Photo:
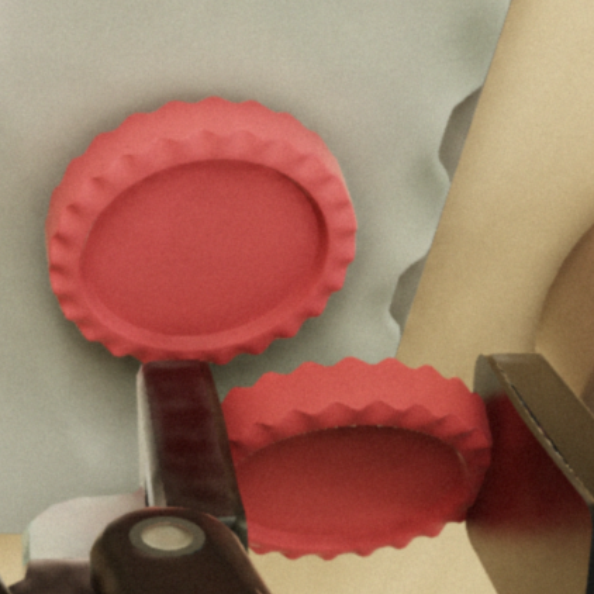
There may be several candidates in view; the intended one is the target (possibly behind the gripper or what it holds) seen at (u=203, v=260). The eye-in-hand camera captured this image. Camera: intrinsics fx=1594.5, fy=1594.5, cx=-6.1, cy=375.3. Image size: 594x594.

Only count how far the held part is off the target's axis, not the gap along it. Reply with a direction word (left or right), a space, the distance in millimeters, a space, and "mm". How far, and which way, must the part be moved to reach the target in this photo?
left 9 mm
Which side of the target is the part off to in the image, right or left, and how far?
Right, 9 mm
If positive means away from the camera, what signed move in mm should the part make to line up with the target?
-20 mm
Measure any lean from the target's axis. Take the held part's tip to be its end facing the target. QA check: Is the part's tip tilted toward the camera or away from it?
The tip is tilted 10° toward the camera.
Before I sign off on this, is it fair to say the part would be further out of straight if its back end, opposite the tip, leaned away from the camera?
Yes
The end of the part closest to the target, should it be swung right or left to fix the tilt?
It should be swung left.
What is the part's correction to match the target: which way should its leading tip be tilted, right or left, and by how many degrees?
Left, 6 degrees
